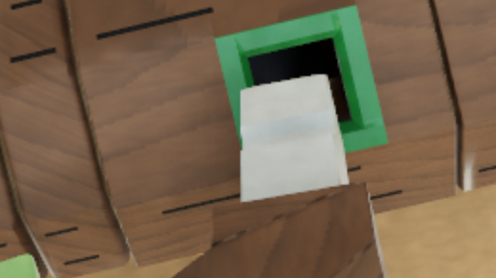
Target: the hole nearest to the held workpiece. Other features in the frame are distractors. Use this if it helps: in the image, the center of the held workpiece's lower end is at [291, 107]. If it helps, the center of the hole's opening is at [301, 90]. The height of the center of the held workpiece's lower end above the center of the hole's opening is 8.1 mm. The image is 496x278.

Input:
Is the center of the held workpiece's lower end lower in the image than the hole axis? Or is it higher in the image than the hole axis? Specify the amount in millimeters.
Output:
0.8 mm lower

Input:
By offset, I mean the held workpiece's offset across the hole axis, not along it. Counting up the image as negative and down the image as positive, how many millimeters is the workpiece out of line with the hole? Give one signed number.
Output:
+0.8 mm

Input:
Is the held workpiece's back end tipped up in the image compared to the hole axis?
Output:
no

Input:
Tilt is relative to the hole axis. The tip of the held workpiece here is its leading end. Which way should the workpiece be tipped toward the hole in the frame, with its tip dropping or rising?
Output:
dropping
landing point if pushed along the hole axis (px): [285, 95]
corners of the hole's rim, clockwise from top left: [243, 55], [337, 33], [359, 126], [265, 148]

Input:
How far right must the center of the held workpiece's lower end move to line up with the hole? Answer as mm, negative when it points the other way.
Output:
2.3
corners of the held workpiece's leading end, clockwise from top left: [248, 82], [319, 69], [334, 131], [263, 143]
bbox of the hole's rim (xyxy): [243, 33, 359, 148]
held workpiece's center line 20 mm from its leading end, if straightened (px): [308, 139]
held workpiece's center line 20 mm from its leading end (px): [297, 184]

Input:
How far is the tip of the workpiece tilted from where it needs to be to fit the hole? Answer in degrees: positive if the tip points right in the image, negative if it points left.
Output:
+3.5°

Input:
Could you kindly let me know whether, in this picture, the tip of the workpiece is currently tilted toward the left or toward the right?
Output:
The tip is tilted toward the right.
